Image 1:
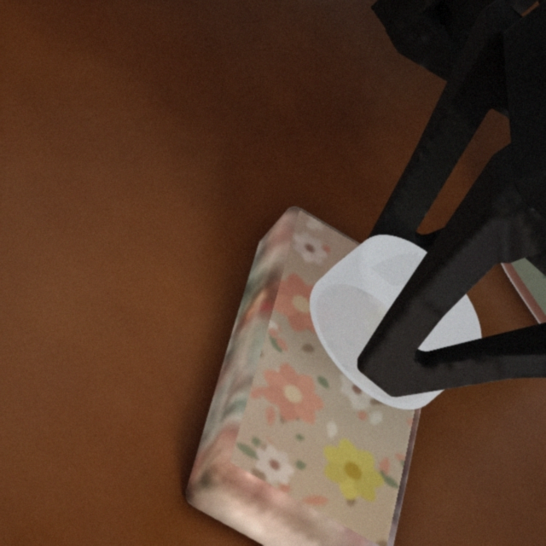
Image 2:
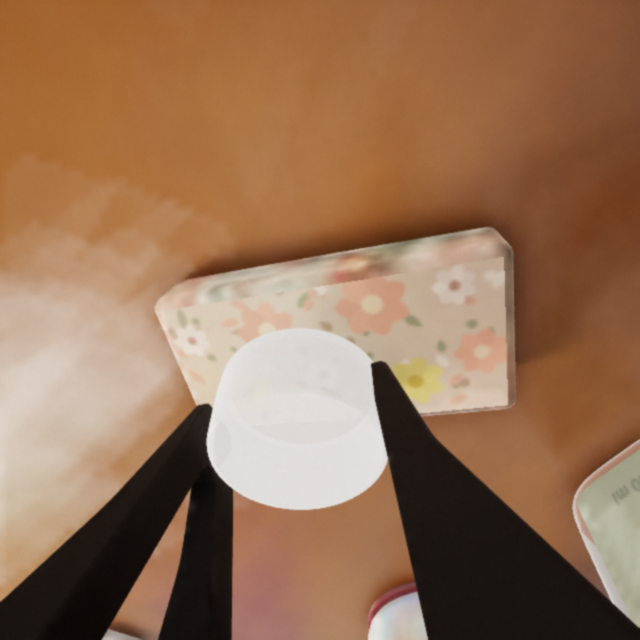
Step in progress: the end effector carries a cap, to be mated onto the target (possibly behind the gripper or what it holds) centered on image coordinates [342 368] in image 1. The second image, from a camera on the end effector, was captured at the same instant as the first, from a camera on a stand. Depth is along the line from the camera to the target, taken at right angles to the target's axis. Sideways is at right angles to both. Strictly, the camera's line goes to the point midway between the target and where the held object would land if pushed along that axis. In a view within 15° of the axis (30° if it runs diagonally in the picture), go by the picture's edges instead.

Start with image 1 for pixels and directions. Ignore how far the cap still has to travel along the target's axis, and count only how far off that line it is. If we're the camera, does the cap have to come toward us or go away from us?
away from us

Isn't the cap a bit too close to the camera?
Yes

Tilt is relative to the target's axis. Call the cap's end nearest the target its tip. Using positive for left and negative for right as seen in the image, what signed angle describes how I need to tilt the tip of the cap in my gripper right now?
-3°

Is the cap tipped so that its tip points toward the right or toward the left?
Its tip points toward the left.

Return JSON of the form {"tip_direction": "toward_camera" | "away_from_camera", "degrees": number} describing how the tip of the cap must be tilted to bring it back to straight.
{"tip_direction": "away_from_camera", "degrees": 8}

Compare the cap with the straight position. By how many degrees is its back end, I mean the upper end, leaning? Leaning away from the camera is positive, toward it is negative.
+8°
